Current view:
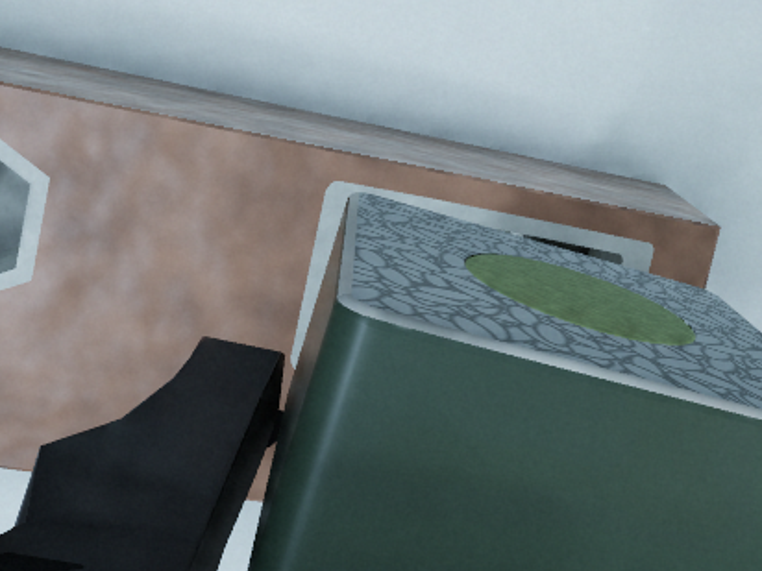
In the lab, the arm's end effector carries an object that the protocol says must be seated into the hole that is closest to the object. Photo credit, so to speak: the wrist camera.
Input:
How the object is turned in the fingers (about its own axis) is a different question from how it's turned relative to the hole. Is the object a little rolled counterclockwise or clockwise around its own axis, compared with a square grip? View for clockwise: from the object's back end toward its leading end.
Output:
Clockwise

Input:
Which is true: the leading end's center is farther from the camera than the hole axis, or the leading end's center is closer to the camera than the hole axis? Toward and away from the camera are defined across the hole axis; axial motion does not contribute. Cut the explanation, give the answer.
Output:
Closer

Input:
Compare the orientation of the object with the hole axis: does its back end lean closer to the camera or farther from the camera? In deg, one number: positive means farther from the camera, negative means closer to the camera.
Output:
+0.6

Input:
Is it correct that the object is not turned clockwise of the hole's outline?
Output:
No

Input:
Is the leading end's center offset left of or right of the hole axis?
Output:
Right

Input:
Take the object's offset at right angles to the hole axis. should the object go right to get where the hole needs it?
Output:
no
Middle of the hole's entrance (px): (475, 305)
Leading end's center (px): (509, 339)
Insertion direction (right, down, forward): [-0.18, -0.15, 0.97]
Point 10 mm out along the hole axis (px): (480, 328)
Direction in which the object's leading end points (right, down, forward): [-0.18, -0.16, 0.97]
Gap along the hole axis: 47 mm
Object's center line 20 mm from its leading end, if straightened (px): (534, 424)
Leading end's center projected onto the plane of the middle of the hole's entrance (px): (476, 228)
